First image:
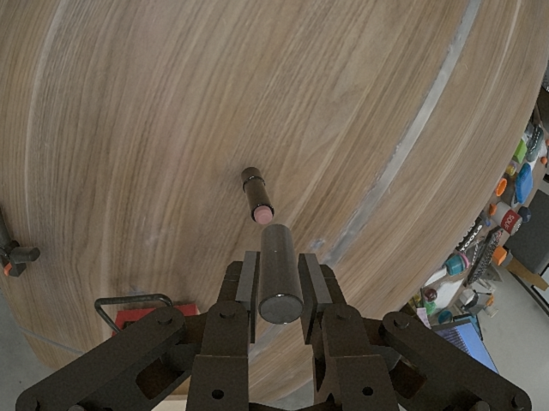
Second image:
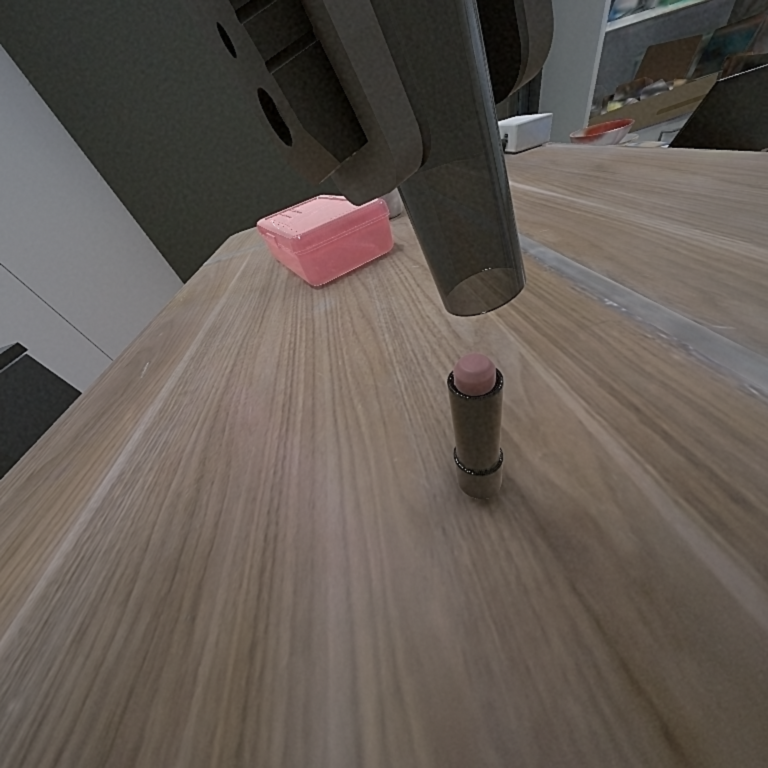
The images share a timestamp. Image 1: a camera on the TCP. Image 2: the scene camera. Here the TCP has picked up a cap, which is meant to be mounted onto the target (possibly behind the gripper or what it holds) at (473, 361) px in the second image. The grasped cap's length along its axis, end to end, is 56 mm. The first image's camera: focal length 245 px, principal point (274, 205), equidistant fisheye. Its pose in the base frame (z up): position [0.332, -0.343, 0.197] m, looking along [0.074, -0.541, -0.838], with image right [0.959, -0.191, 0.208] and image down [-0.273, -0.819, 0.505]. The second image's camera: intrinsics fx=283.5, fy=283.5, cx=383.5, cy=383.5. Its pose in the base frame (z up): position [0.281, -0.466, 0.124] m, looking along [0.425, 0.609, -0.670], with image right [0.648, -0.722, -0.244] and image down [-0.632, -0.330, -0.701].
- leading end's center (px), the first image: (276, 238)
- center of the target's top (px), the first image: (264, 219)
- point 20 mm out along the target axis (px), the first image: (270, 238)
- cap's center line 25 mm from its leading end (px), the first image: (278, 263)
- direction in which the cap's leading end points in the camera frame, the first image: [-0.03, -0.39, 0.92]
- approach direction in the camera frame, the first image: [-0.21, -0.51, 0.84]
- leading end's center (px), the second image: (482, 291)
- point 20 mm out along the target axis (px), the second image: (470, 296)
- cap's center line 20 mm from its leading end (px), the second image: (456, 203)
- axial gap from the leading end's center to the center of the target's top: 19.8 mm
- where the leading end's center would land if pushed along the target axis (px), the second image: (483, 355)
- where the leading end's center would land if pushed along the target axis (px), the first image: (269, 219)
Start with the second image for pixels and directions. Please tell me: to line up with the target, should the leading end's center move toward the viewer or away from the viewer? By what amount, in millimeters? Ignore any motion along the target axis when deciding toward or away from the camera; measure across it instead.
2.4 mm toward
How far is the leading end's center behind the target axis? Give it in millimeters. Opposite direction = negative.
2.4
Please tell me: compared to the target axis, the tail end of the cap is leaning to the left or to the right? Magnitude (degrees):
13 degrees left
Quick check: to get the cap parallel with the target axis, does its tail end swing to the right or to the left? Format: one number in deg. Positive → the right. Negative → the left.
13
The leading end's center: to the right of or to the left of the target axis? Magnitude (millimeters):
2.6 mm right
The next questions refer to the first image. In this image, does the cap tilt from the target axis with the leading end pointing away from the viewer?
yes
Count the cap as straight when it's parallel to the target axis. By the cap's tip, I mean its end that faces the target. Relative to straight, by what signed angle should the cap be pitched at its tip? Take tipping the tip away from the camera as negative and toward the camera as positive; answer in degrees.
+10°
